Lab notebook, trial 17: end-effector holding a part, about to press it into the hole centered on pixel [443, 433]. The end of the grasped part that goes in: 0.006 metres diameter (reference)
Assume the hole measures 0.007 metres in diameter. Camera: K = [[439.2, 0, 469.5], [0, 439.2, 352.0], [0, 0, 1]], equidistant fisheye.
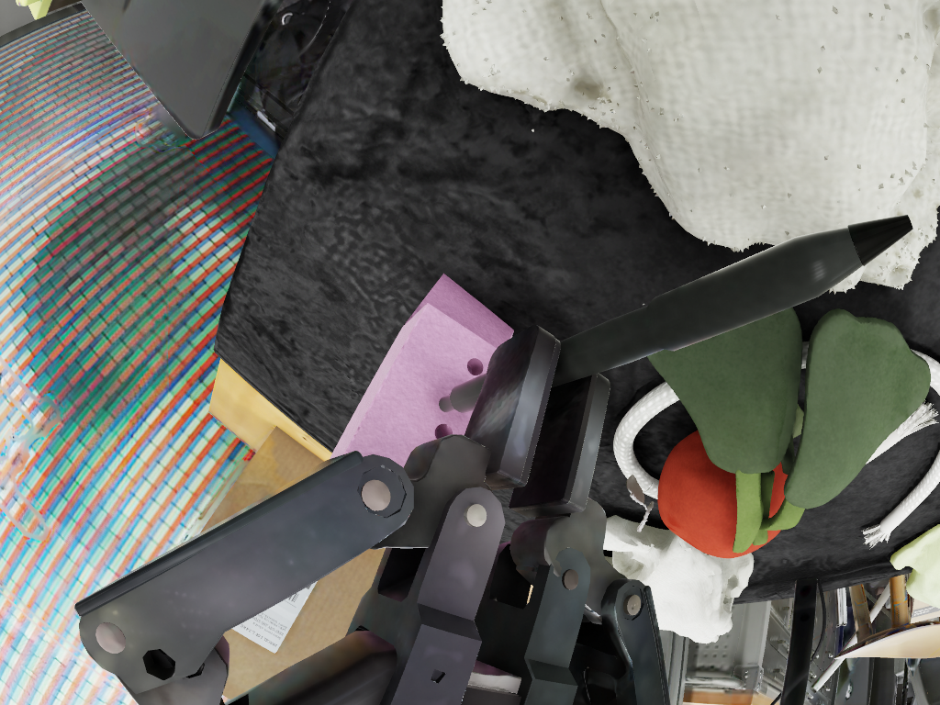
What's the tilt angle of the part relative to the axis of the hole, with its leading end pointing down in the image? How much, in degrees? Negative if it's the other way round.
1
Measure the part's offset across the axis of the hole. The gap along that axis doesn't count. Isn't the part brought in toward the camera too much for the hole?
No
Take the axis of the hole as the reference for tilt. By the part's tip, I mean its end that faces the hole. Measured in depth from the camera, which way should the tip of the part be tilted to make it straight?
Away from the camera
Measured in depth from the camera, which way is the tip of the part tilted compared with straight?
Toward the camera
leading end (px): (446, 404)
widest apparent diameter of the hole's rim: 19 px
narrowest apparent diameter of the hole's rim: 18 px
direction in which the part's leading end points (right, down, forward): [-0.48, 0.26, 0.84]
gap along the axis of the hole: 0.3 cm
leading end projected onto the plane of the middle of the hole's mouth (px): (443, 405)
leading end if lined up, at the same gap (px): (446, 432)
